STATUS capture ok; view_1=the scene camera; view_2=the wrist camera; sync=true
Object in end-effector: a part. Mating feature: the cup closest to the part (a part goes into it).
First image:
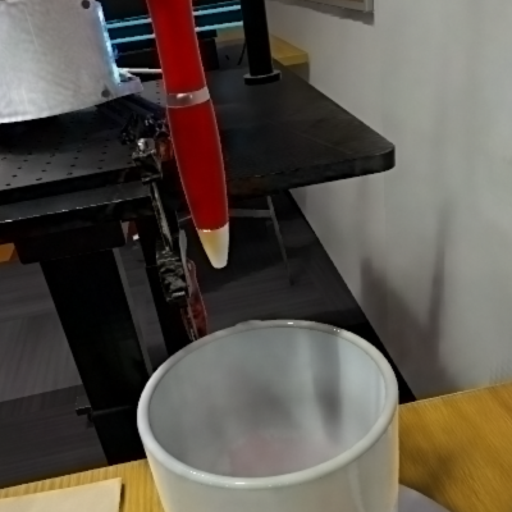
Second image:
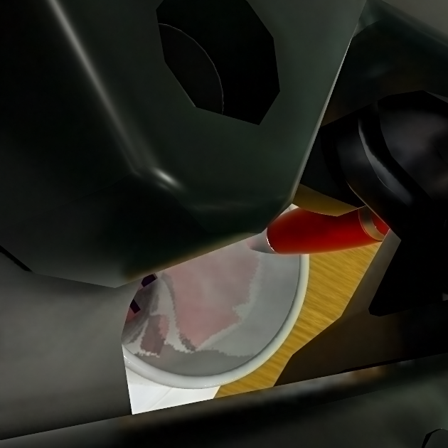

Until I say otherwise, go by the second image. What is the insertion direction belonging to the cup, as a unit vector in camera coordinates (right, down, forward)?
[-0.68, 0.21, 0.71]
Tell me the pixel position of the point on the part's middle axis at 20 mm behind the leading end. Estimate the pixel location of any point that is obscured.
(294, 232)
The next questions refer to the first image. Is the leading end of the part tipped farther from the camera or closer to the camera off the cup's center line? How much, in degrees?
1° farther
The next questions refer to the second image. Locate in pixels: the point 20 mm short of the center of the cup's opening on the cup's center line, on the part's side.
(239, 243)
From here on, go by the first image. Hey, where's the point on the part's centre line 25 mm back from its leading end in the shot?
(205, 191)
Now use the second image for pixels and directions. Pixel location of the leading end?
(251, 241)
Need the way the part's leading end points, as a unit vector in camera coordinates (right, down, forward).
[-0.68, 0.19, 0.71]
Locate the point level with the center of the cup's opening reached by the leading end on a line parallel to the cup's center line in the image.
(176, 260)
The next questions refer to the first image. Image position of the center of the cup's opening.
(265, 387)
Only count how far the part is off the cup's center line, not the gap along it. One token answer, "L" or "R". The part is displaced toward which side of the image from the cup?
L
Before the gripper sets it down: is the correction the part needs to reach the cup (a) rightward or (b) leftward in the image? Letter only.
a
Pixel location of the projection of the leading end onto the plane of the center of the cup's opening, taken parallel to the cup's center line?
(240, 376)
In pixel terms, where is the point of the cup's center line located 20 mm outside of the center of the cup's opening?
(257, 339)
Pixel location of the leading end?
(220, 265)
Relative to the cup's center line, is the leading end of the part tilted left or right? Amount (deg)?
1° right
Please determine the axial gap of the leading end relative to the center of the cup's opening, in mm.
44.3
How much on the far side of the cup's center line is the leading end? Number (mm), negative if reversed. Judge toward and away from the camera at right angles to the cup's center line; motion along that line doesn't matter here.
8.8
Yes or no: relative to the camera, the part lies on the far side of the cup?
Yes
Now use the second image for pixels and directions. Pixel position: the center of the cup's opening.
(207, 251)
